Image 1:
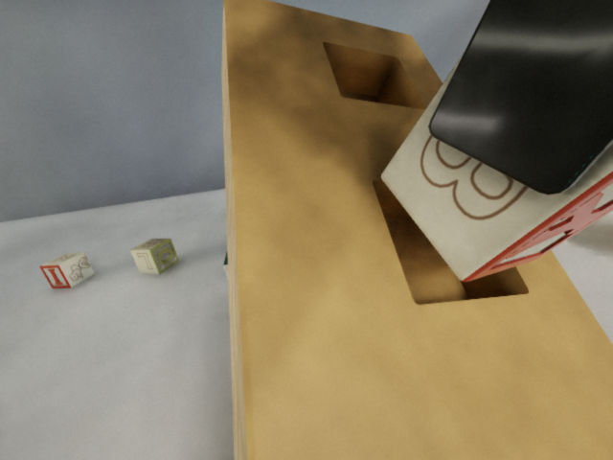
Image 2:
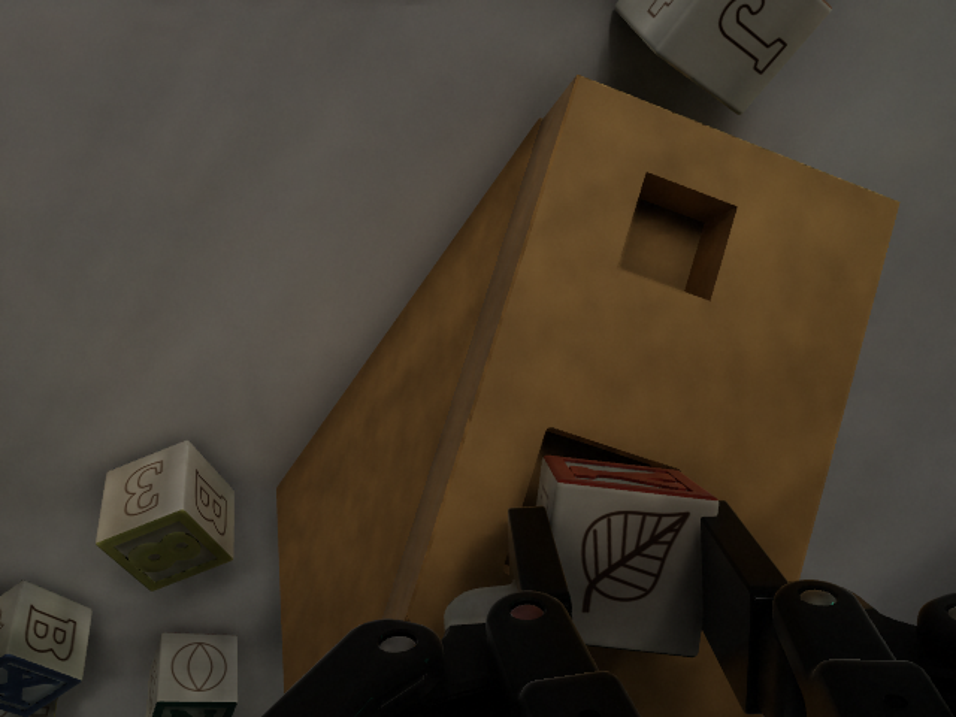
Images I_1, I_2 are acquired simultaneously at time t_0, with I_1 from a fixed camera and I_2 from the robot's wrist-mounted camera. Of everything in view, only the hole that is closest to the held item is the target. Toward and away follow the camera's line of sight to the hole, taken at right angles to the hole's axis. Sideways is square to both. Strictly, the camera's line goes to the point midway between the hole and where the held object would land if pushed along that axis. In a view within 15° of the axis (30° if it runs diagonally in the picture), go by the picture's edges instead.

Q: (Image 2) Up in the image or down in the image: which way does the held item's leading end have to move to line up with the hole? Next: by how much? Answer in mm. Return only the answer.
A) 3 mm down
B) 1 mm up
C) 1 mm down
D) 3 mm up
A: B
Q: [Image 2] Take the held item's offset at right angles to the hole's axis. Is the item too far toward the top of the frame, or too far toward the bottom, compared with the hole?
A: Too far toward the bottom
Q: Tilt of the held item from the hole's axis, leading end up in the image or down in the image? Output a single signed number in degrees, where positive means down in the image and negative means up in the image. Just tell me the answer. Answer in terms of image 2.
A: -9.4
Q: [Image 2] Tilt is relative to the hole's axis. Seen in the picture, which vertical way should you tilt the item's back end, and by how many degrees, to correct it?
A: Up, 9.4°
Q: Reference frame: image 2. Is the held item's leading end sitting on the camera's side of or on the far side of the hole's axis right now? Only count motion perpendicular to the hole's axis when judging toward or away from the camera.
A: far side
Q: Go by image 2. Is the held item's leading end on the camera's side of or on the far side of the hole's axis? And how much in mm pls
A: far side, 1 mm
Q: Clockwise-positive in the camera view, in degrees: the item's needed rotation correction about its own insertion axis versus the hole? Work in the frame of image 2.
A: 11.6°
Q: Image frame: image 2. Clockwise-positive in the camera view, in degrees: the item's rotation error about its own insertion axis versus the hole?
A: -11.6°
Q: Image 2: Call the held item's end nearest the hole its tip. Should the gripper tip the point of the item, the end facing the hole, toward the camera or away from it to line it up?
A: Toward the camera
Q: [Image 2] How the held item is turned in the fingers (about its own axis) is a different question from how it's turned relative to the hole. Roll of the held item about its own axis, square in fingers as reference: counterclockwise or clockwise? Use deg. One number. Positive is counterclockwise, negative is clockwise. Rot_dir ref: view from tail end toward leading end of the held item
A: -9.2
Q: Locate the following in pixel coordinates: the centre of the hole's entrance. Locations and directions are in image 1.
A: [447, 234]
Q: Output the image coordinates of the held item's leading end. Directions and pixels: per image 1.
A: [455, 219]
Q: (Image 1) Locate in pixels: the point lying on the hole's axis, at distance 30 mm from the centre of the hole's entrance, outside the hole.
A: [566, 143]
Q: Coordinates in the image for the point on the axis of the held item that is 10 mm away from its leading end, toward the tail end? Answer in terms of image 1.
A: [487, 188]
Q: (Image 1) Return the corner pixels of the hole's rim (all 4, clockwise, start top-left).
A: [370, 179], [470, 185], [531, 293], [415, 305]
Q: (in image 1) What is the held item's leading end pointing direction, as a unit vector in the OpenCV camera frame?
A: [-0.35, 0.64, 0.69]
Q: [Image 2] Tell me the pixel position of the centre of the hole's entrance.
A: [594, 520]
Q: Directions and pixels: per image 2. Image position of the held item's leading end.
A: [602, 530]
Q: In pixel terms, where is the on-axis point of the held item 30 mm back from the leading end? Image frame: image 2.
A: [628, 570]
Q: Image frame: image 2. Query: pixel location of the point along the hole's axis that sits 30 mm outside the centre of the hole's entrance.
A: [643, 539]
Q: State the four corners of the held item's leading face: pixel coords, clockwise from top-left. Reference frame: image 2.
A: [541, 453], [680, 469], [662, 606], [524, 590]
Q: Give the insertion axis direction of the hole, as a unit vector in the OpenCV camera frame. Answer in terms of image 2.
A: [-0.18, 0.06, 0.98]
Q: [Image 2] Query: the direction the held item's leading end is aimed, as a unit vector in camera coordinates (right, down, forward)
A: [-0.02, -0.05, 1.00]
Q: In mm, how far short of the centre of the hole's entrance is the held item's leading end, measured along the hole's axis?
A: 5 mm
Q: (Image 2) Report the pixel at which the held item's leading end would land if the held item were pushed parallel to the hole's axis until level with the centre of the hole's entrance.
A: [595, 527]
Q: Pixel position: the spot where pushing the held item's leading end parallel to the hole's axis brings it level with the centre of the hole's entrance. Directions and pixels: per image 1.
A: [442, 229]
